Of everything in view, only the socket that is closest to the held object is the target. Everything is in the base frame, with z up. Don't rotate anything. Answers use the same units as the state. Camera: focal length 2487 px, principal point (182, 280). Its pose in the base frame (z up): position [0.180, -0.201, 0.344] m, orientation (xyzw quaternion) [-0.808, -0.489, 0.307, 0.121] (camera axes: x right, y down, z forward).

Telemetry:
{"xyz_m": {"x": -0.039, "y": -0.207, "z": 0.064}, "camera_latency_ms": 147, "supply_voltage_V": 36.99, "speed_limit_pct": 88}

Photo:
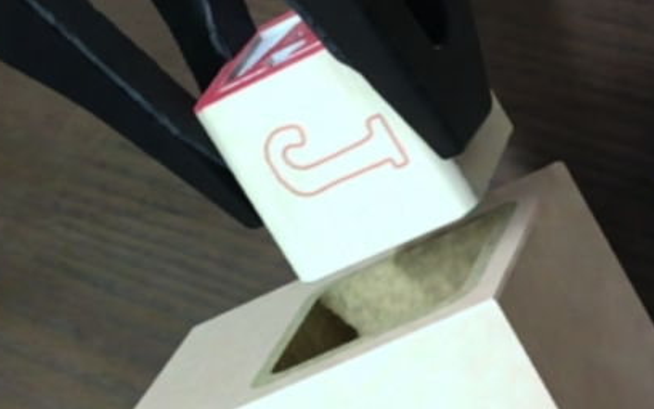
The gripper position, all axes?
{"x": -0.039, "y": -0.207, "z": 0.064}
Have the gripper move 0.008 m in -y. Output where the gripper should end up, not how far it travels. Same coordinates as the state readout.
{"x": -0.039, "y": -0.215, "z": 0.064}
